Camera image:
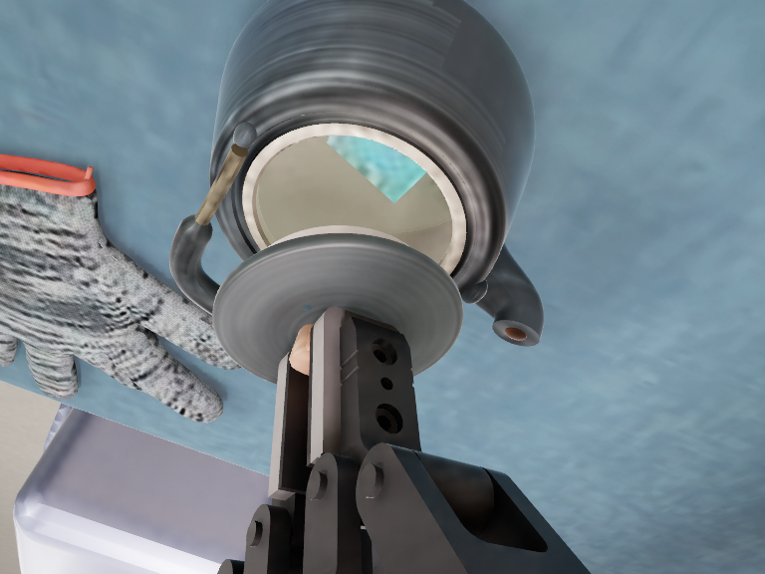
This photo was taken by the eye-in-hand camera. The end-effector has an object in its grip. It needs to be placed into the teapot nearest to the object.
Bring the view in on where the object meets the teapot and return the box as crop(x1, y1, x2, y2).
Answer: crop(190, 30, 590, 430)
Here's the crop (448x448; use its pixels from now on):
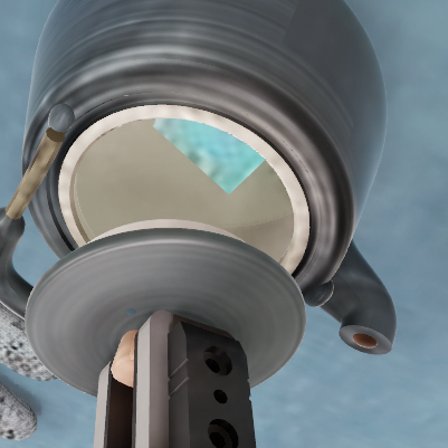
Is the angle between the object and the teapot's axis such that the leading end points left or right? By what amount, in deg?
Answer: 14 deg left
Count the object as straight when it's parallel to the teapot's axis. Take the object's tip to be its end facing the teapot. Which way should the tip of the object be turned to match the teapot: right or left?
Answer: Right
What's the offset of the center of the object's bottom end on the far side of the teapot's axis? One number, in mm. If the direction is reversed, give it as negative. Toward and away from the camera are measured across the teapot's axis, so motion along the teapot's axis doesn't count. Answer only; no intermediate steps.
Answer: 11
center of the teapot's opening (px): (181, 220)
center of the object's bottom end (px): (167, 292)
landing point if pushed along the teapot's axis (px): (179, 256)
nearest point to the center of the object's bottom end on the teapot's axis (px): (168, 256)
